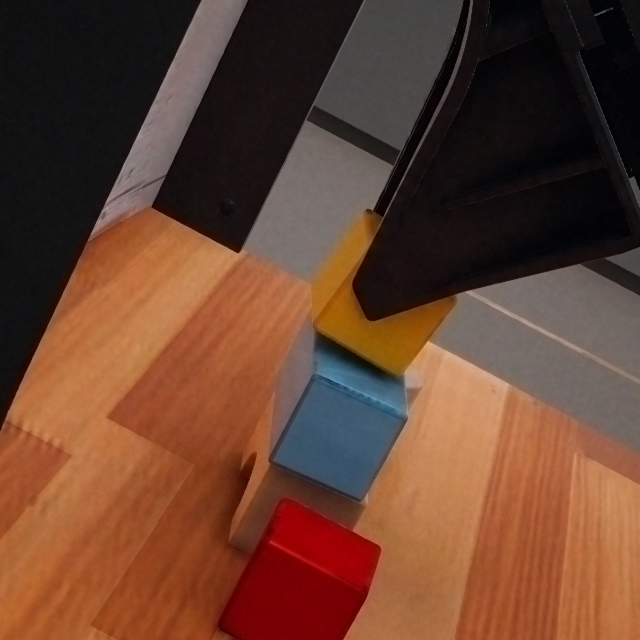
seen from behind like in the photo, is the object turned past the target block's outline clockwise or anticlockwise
anticlockwise
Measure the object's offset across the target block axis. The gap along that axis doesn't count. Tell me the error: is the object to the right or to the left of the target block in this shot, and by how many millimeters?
To the left, 4.9 millimeters
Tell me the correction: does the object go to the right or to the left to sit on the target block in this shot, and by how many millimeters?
To the right, 4.9 millimeters
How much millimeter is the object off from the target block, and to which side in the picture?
4.9 mm to the left
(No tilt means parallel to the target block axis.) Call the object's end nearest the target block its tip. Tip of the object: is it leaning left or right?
Left.
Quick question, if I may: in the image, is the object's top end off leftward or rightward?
It is off 8° rightward.
